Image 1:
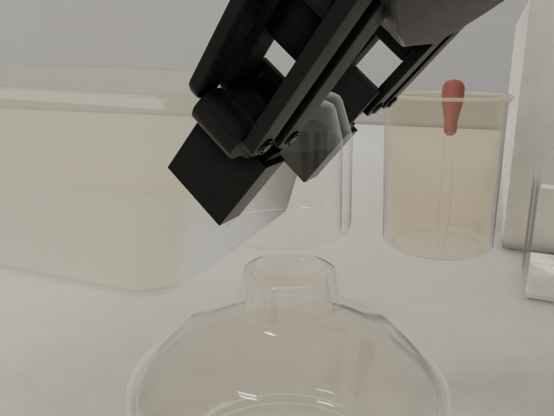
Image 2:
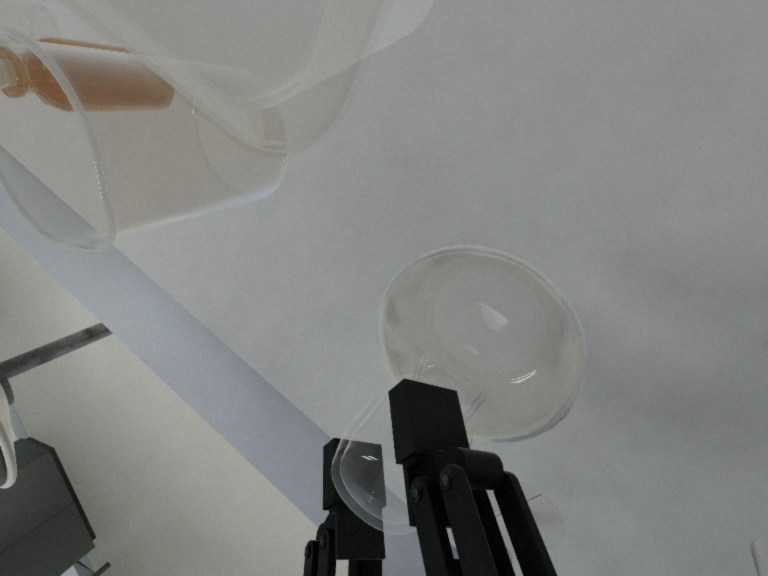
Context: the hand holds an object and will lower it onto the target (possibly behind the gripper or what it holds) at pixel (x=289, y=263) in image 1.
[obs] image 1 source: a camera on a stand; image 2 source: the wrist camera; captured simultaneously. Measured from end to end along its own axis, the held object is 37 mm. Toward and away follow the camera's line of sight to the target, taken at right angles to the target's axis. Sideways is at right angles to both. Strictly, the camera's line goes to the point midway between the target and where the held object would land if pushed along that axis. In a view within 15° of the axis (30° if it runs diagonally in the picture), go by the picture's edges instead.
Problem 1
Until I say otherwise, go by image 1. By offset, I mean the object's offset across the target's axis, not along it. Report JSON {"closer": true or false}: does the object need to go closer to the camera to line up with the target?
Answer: {"closer": false}
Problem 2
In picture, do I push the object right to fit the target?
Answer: Yes
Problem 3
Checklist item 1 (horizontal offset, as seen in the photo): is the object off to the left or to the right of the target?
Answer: Left
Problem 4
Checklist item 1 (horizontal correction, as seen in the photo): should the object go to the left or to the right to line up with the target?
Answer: Right
